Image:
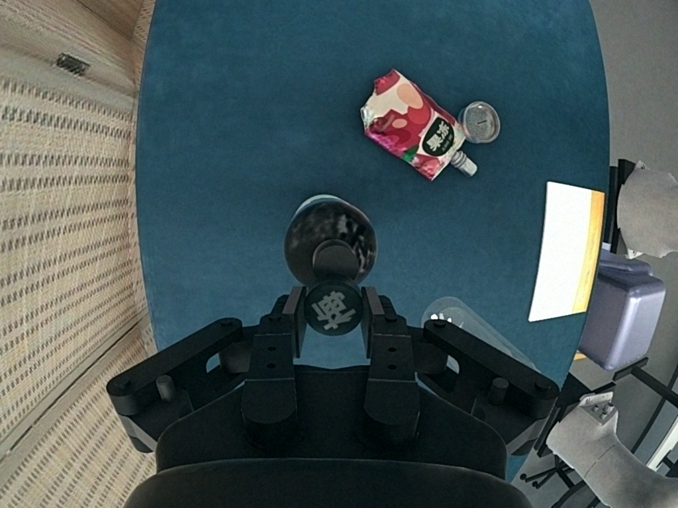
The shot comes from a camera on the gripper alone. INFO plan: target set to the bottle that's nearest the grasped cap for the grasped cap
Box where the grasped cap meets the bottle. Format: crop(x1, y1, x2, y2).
crop(270, 240, 420, 390)
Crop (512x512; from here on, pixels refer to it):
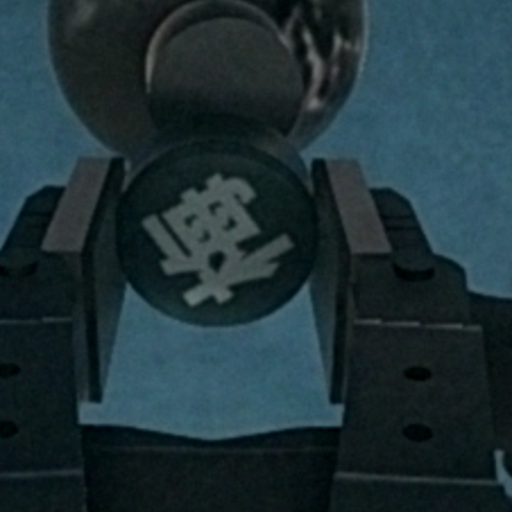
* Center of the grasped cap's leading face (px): [217, 201]
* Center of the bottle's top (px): [225, 94]
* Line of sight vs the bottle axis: 16°
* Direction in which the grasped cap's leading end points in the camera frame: [0.00, -0.25, 0.97]
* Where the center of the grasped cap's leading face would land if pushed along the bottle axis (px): [216, 194]
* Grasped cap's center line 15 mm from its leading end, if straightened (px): [225, 240]

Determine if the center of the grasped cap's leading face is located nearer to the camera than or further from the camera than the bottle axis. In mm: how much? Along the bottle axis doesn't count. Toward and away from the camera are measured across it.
Further, 15.8 mm
